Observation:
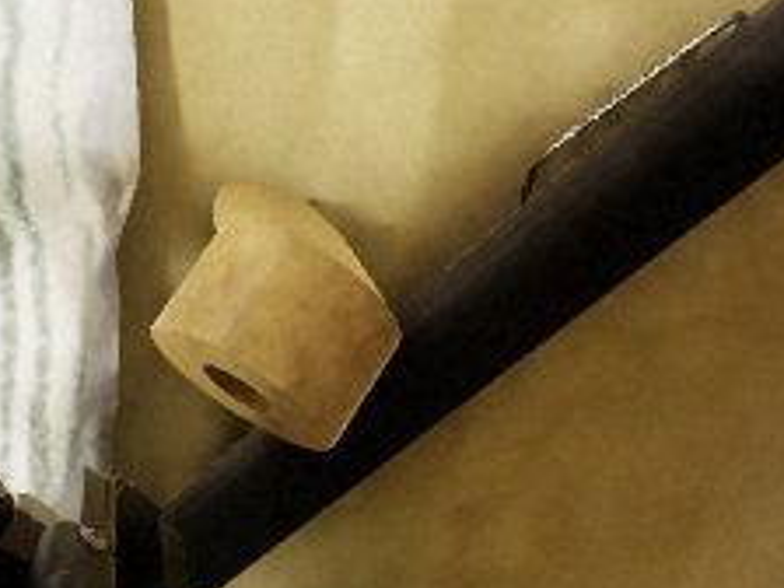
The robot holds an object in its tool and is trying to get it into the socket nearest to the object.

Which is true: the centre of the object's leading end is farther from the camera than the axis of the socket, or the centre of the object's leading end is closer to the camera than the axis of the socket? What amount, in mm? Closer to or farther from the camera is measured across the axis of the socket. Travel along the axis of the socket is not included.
Hard to tell from this view: somewhere between 5.0 mm closer and 9.0 mm farther. I'd look again from closer, or from another side.
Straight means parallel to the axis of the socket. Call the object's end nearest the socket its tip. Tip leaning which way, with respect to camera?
Away from the camera.
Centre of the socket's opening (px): (239, 390)
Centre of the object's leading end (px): (136, 491)
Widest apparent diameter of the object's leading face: 70 px
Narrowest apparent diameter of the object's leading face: 12 px
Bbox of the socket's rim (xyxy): [202, 364, 277, 416]
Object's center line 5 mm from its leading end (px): (123, 511)
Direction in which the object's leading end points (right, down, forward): [0.54, -0.80, 0.27]
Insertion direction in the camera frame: [0.55, -0.82, 0.17]
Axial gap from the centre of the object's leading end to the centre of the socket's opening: 28.3 mm
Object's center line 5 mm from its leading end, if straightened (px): (122, 511)
